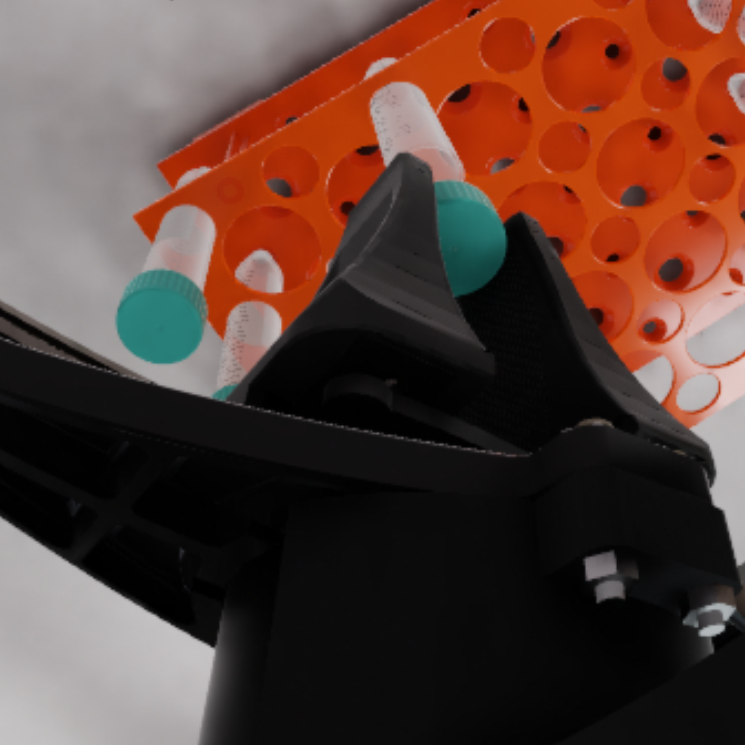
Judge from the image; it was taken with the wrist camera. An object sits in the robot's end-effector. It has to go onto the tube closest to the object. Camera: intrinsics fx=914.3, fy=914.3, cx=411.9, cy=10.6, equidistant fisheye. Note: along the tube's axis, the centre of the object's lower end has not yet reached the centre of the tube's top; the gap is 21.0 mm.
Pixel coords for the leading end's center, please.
(445, 228)

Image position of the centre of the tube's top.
(427, 178)

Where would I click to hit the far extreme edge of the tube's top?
(440, 211)

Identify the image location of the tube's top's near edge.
(415, 145)

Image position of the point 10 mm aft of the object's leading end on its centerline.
(454, 248)

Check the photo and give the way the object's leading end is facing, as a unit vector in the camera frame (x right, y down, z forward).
[-0.13, -0.16, 0.98]

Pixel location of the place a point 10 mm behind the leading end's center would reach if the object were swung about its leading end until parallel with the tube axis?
(453, 248)

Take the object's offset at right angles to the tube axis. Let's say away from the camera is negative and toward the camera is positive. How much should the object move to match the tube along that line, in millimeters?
+3.7 mm
